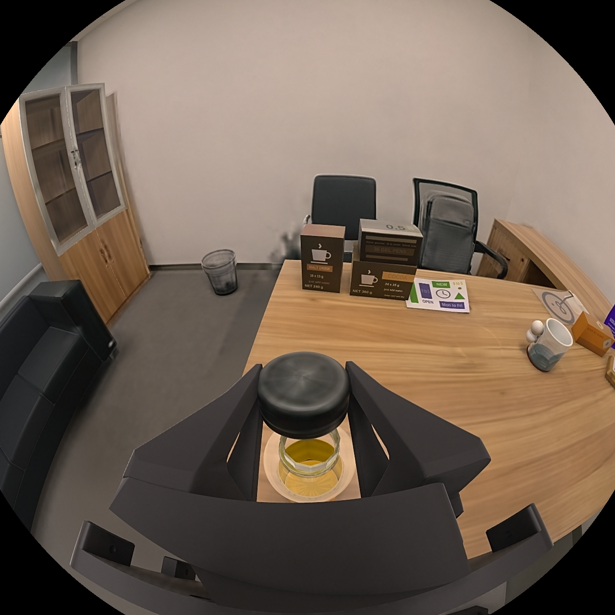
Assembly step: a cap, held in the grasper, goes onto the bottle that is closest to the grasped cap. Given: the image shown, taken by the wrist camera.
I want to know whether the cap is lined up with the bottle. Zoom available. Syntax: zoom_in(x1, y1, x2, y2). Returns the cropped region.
zoom_in(230, 350, 380, 500)
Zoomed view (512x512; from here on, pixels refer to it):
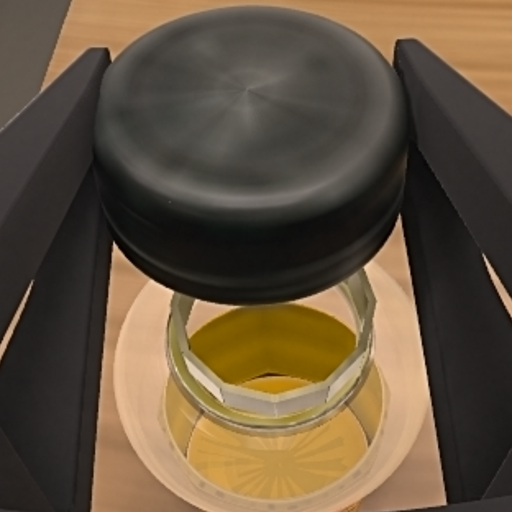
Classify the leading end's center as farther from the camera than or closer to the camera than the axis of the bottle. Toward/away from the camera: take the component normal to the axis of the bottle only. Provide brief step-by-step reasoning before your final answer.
Leading end at (251, 184), bottle at (273, 305)
Gap along the axis ≈ 38.7 mm
Pushed straight on, it lands at (258, 278)
Its miss has a component of 28.0 px farther from the camera
Scale that way ≈ 5.15 px/mm
Offset = 28.0 / 5.15 = 5.4 mm
Answer: Farther
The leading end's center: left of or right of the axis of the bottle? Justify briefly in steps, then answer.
Leading end at (251, 184), bottle at (273, 305)
Gap along the axis ≈ 38.7 mm
Pushed straight on, it lands at (258, 278)
Its miss has a component of 13.4 px left
Scale that way ≈ 5.72 px/mm
Offset = 13.4 / 5.72 = 2.3 mm
Answer: Left
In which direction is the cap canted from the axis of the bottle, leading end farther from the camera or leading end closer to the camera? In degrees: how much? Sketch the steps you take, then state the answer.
If it were straight, the cap would be seen about 27° from end-on
It's seen about 41° from end-on
Its top leans 41 - 27 = 14° farther from the camera, so its leading end points closer to the camera
Answer: Closer, 14°
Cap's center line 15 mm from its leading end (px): (247, 107)
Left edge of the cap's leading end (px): (101, 186)
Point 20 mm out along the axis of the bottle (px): (271, 266)
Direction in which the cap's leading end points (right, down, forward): [0.02, 0.89, 0.45]
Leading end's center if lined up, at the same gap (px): (270, 218)
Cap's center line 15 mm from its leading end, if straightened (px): (247, 130)
